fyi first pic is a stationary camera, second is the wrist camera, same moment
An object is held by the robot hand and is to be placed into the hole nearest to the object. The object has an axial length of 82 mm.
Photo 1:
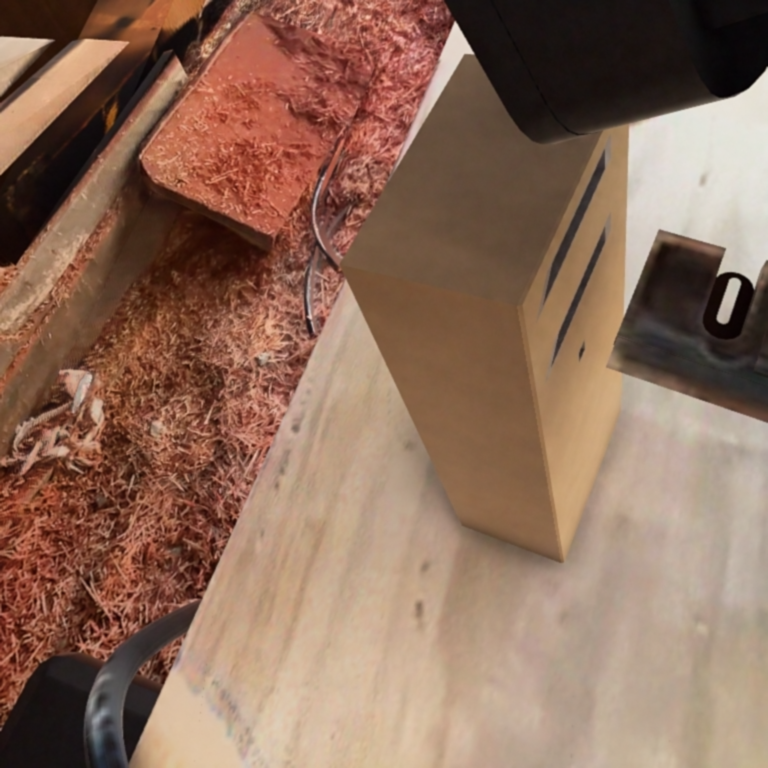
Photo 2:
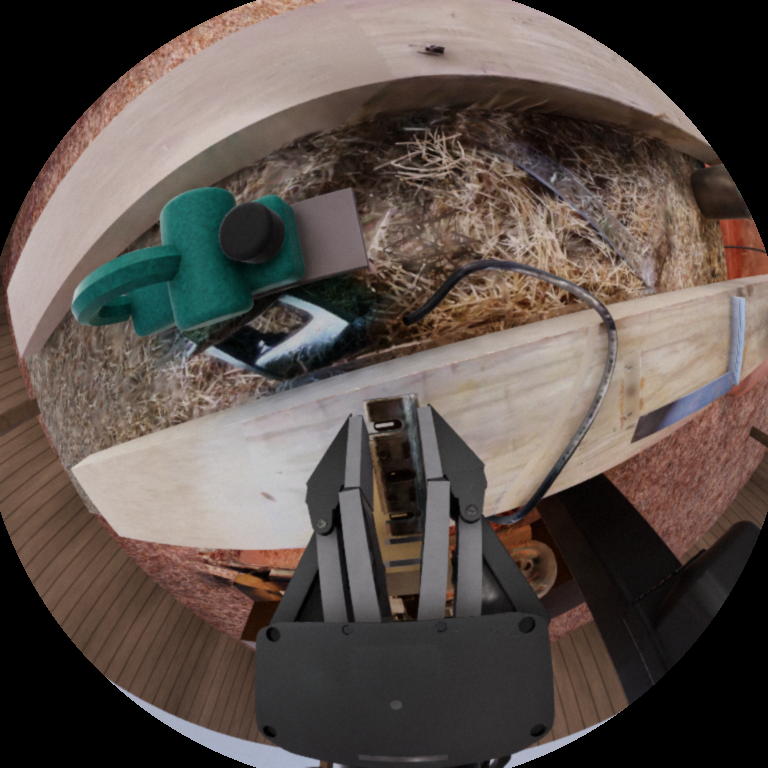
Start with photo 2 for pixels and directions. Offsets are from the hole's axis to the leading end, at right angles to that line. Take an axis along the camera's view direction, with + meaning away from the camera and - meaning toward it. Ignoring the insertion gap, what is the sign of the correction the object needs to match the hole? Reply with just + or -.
+

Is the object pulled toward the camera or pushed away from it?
pulled

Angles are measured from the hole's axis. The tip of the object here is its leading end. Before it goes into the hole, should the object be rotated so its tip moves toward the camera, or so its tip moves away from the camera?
It should be rotated so its tip moves away from the camera.
